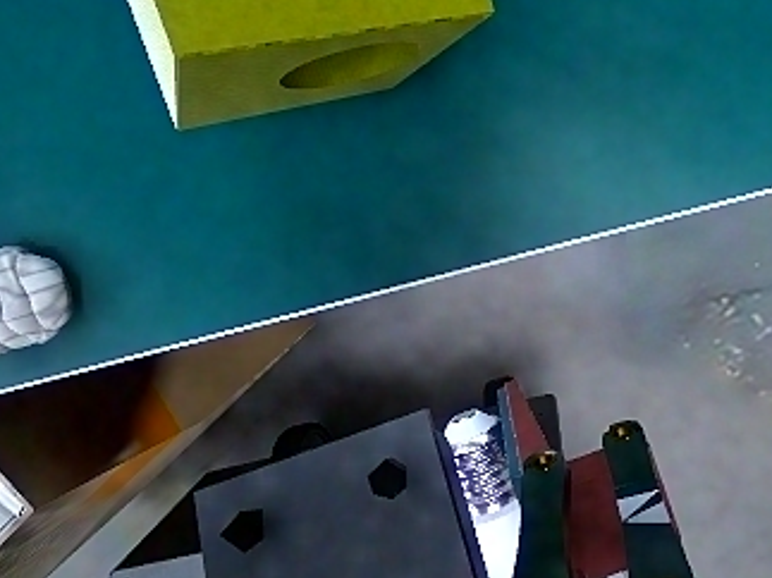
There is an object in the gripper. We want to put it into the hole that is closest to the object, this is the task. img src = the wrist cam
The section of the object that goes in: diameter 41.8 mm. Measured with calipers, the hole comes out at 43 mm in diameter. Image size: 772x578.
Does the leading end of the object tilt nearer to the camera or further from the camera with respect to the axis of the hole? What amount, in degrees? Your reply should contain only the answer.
further, 10°
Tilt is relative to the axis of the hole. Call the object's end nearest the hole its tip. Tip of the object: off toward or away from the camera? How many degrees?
Away, 10°
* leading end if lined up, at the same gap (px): [462, 412]
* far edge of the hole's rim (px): [356, 80]
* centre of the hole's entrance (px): [352, 67]
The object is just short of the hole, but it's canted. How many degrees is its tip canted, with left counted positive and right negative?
+2°
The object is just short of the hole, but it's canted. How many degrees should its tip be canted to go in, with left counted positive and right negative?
-2°
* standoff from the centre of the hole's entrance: 115.9 mm
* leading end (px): [463, 415]
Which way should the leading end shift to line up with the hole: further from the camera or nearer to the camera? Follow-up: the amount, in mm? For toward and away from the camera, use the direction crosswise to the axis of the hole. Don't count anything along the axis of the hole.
Can't tell exactly from this view: probably between 2.0 mm nearer and 12.0 mm further. A closer look or another angle would help.
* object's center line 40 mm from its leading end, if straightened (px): [496, 520]
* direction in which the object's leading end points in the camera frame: [-0.33, -0.94, 0.01]
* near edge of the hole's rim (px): [347, 49]
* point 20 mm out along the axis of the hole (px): [373, 132]
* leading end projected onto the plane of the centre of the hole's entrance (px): [352, 65]
